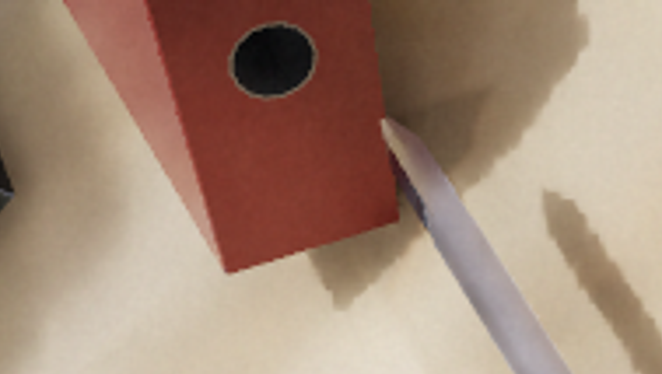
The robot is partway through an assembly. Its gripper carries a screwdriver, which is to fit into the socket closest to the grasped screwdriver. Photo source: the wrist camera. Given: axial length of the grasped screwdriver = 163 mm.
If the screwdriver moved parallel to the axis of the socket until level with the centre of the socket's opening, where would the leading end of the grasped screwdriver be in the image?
(343, 57)
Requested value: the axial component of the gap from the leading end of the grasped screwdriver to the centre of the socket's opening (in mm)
9
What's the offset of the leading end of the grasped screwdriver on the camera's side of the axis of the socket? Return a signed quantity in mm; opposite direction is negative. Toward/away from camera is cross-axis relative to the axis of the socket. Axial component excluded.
-4
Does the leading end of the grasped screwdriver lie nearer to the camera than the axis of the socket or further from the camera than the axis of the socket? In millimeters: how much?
4 mm further
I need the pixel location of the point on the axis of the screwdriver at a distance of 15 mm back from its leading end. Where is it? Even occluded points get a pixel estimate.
(454, 232)
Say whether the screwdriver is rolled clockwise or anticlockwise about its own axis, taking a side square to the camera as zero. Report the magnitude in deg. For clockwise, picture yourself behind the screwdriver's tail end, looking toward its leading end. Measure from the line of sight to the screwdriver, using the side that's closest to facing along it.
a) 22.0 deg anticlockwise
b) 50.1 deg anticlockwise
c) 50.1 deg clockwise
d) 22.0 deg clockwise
d
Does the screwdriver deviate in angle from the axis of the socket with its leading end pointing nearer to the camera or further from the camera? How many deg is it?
0.1 deg nearer
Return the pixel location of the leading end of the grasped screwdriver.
(384, 120)
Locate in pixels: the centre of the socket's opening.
(274, 61)
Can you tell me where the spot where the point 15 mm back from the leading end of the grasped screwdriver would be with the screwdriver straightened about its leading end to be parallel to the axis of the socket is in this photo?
(457, 231)
